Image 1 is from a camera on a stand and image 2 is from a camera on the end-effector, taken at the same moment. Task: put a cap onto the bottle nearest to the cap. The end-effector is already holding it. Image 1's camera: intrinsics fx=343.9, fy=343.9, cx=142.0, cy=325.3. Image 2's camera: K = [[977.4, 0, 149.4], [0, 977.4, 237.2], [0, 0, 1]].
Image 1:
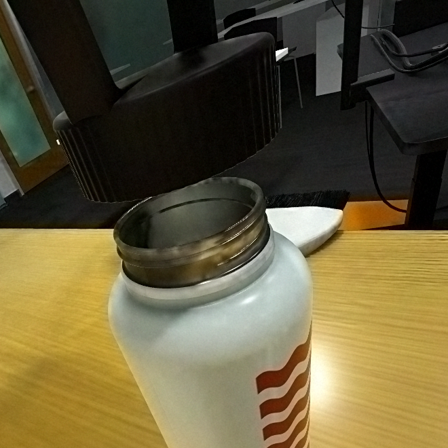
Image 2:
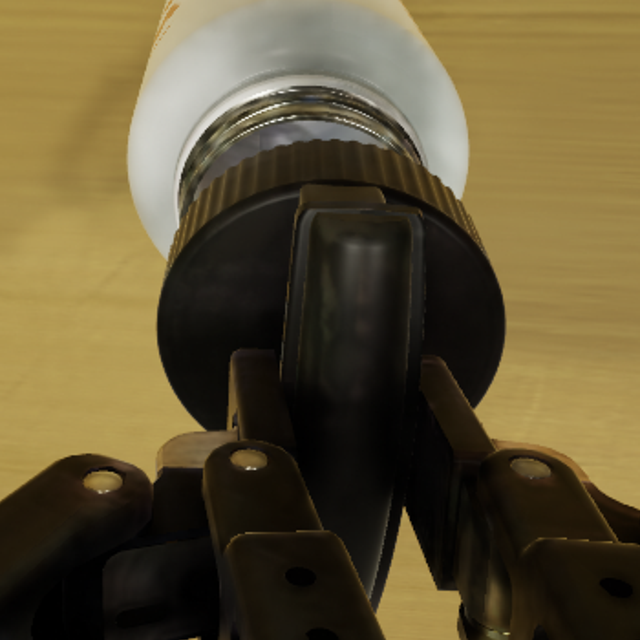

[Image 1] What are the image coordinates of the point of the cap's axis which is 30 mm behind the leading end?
(146, 49)
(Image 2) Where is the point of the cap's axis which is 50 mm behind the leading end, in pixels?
(335, 427)
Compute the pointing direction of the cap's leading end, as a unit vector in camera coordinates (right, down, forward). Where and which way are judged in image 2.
[0.11, -0.45, 0.89]
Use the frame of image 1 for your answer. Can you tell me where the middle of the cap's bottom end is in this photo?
(174, 156)
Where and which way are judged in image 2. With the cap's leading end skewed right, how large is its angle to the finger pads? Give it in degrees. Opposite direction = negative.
4
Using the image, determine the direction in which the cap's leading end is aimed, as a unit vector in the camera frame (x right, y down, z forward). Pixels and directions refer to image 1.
[0.32, 0.73, 0.60]
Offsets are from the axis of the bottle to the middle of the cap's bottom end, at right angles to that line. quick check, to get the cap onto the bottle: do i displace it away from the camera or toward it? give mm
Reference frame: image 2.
toward the camera, 3.1 mm
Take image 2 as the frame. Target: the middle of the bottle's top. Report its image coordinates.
(304, 230)
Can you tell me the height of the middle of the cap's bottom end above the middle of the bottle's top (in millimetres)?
20.5 mm
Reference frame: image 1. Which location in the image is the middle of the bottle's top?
(183, 209)
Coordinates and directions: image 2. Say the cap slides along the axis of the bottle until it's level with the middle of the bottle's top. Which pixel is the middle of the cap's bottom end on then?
(316, 241)
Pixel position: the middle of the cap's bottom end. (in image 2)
(322, 283)
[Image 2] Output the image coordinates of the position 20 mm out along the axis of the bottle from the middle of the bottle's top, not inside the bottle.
(309, 271)
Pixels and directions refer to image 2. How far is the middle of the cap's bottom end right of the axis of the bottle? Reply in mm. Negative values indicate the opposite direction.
2.4
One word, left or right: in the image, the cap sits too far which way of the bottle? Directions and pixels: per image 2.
right
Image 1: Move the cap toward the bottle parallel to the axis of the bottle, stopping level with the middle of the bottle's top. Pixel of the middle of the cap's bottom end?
(187, 212)
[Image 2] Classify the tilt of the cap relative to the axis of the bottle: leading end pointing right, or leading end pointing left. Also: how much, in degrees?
Right, 1°
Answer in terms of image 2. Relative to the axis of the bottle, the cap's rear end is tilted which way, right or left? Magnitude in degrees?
Left, 1°
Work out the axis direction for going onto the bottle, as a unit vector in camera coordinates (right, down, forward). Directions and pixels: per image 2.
[0.09, -0.45, 0.89]
